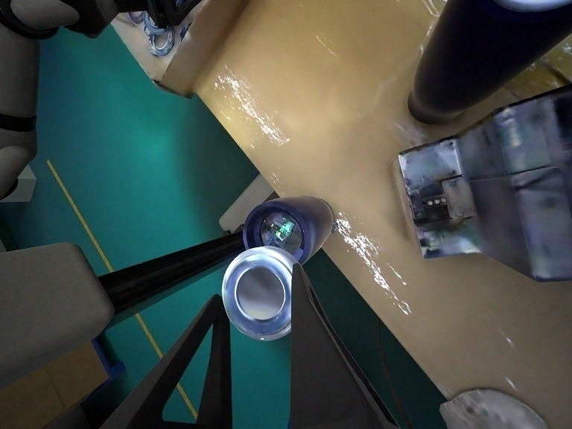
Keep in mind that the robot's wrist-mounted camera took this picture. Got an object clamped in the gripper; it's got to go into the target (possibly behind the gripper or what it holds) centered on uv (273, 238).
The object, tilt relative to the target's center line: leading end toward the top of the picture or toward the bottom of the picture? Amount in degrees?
Down, 12°
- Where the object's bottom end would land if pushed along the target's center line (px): [289, 265]
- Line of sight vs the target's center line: 29°
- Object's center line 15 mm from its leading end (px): [259, 293]
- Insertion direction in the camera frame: [0.38, -0.11, 0.92]
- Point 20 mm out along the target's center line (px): [263, 243]
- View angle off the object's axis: 26°
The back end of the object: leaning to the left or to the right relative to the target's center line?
Right
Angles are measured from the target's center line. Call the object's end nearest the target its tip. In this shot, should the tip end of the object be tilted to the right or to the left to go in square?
It should be tilted to the right.
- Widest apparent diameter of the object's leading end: 85 px
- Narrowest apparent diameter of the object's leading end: 76 px
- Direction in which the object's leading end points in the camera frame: [0.26, 0.10, 0.96]
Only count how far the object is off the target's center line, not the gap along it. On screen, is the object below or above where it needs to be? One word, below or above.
below
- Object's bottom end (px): [268, 287]
